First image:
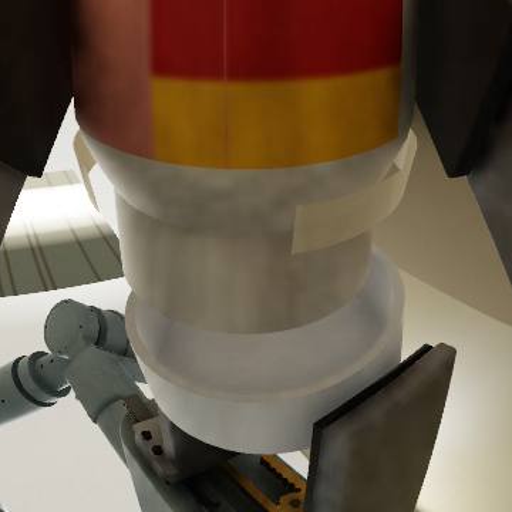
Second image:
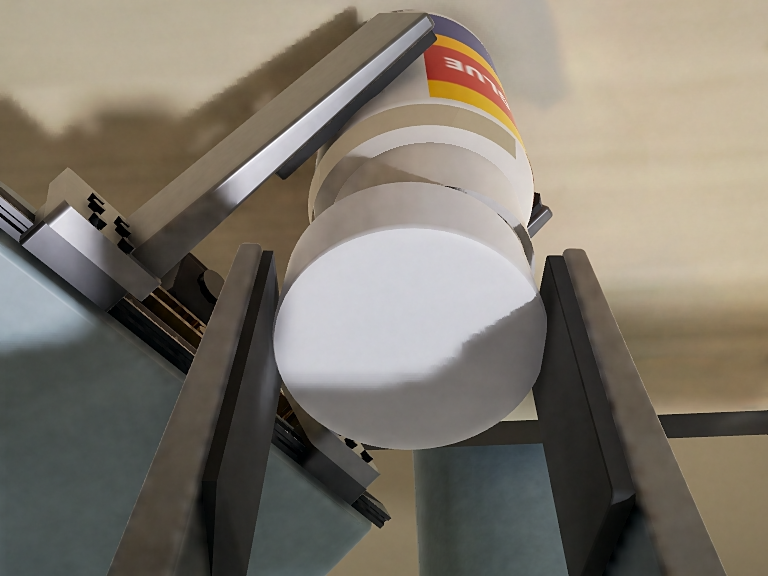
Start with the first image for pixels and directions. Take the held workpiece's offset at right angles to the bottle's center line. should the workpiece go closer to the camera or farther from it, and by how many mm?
farther from the camera, 4 mm
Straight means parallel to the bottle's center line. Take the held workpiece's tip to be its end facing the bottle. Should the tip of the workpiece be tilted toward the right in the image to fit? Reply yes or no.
yes
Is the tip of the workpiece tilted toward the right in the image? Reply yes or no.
no
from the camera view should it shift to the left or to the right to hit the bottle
to the left
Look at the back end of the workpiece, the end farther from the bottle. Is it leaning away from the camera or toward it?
Away
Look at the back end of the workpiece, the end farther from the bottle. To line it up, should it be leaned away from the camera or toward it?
Toward it
